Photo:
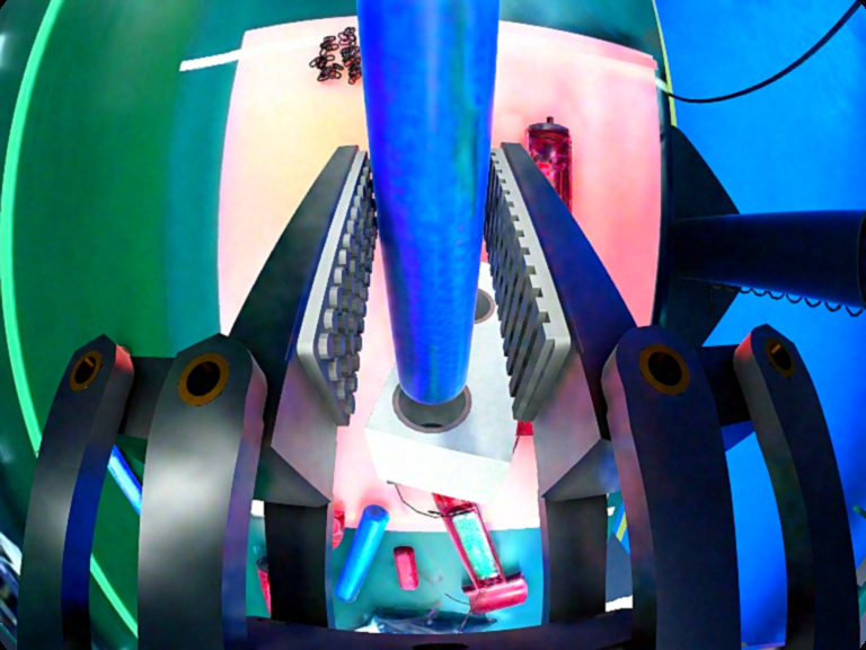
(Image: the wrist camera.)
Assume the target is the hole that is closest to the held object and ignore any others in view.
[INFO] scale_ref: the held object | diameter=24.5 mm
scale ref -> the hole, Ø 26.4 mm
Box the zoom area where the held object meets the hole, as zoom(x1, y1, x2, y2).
zoom(250, 160, 640, 550)
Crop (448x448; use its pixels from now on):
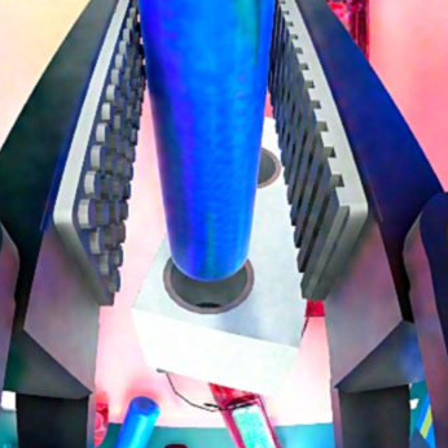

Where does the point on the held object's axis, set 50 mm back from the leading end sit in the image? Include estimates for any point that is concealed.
[208, 128]

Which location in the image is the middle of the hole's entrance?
[208, 275]

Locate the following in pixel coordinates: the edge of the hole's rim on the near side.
[208, 308]

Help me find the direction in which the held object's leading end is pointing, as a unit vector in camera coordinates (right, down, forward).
[0.01, 0.66, 0.75]

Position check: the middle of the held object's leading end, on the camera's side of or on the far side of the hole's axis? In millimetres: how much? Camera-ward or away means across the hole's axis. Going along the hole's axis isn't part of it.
0 mm

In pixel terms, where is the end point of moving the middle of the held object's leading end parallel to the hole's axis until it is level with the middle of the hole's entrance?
[209, 275]

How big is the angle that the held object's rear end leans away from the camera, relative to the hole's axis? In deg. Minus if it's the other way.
-6

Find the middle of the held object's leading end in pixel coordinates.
[209, 250]

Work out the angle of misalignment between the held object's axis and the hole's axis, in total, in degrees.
6°
